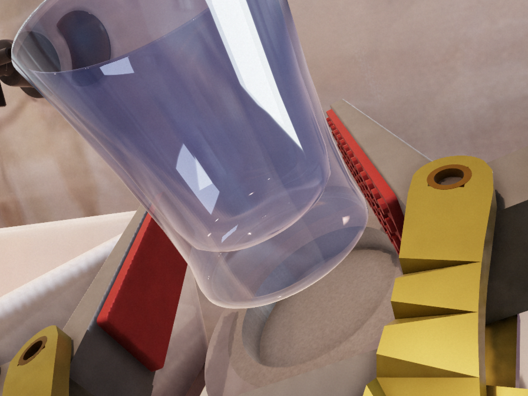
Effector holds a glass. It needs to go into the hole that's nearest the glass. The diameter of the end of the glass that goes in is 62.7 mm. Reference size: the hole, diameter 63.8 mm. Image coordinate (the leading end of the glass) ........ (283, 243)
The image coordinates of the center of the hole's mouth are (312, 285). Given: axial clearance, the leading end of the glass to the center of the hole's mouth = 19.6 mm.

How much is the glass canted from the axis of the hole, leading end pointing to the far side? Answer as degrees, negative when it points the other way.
5
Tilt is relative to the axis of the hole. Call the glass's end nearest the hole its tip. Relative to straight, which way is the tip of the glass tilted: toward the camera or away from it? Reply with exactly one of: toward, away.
away
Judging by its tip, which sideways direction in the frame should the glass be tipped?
Right
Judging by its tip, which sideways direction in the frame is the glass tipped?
Left
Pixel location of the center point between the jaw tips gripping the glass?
(253, 172)
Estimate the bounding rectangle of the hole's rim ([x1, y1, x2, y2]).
[241, 226, 396, 367]
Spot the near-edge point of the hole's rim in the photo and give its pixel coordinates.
(351, 336)
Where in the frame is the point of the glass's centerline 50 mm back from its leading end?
(210, 115)
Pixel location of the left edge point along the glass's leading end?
(205, 291)
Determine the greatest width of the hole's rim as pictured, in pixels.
183 px
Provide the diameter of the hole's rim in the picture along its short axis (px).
101 px
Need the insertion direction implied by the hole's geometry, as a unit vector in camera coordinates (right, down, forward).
[0.59, 0.78, 0.21]
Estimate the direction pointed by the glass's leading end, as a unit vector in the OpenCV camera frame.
[0.47, 0.84, 0.27]
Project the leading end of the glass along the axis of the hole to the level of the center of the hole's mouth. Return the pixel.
(314, 283)
